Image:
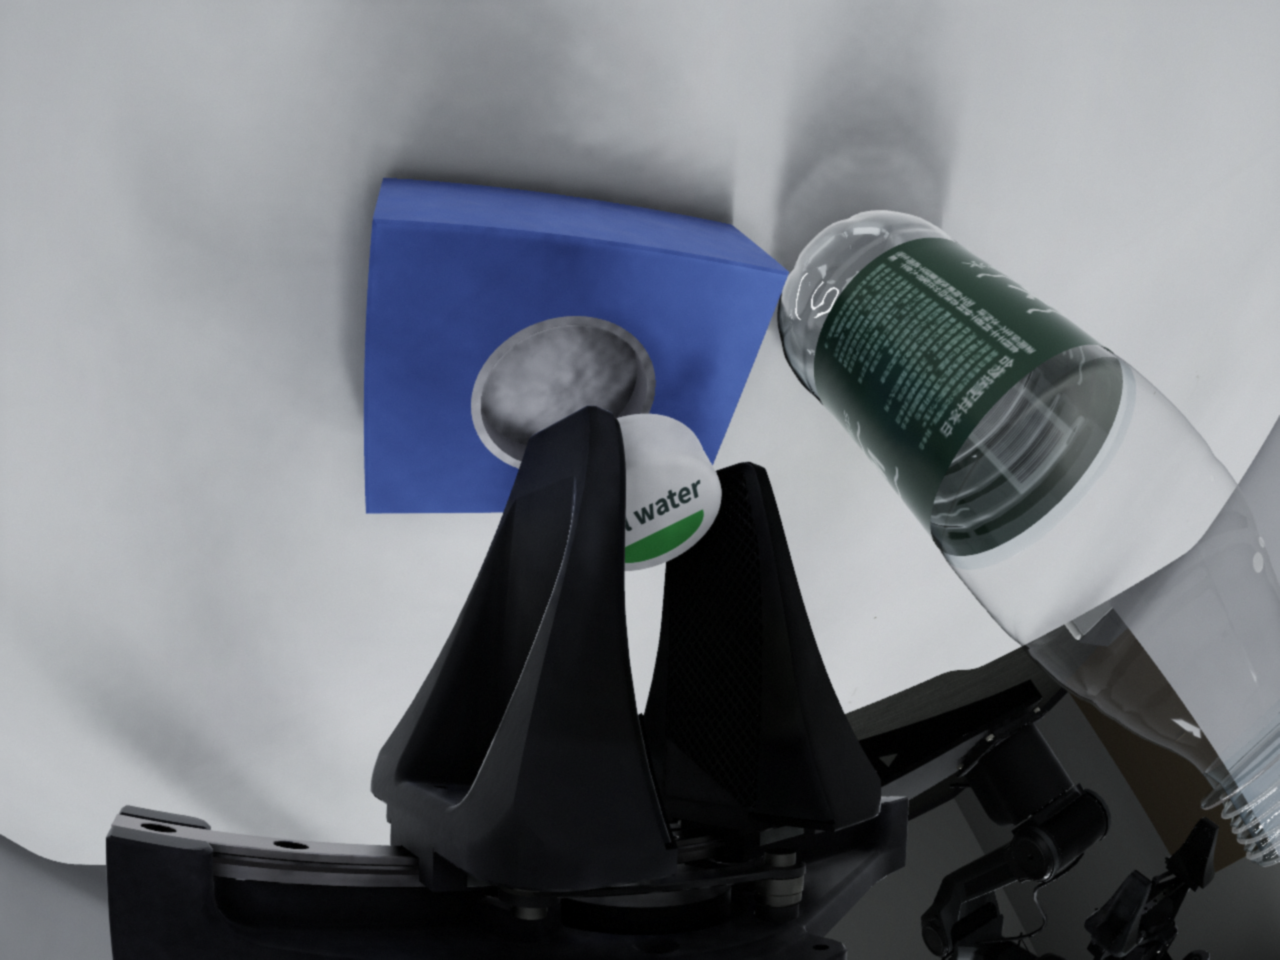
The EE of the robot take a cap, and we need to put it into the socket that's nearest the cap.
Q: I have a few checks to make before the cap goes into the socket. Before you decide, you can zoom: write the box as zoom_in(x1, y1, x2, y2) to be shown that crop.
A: zoom_in(380, 190, 820, 630)
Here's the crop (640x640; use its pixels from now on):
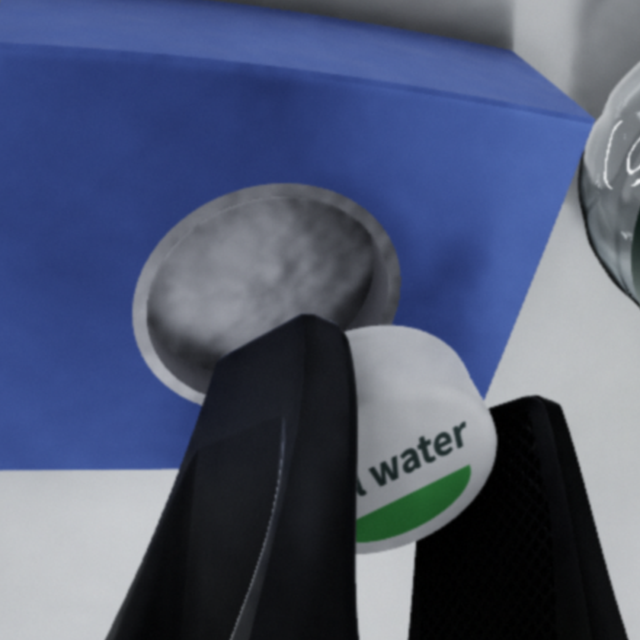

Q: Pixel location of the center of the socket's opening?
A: [269, 306]

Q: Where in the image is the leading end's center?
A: [363, 418]

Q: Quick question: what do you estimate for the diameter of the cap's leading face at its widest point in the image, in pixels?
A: 227

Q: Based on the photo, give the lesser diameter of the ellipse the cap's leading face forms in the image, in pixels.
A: 161

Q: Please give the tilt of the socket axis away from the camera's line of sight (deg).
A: 36

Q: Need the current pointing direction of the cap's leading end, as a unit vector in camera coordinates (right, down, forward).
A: [-0.29, -0.65, 0.70]

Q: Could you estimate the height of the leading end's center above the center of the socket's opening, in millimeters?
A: 21

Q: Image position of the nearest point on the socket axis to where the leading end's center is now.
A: [302, 394]

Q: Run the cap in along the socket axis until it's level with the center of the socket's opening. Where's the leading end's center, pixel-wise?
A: [325, 330]

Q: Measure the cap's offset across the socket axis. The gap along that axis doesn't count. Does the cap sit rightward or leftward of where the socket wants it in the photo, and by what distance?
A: Rightward, 6 mm

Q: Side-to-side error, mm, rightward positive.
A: 6 mm

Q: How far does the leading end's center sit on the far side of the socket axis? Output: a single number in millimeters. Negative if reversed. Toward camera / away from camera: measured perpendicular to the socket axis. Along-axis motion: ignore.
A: 8
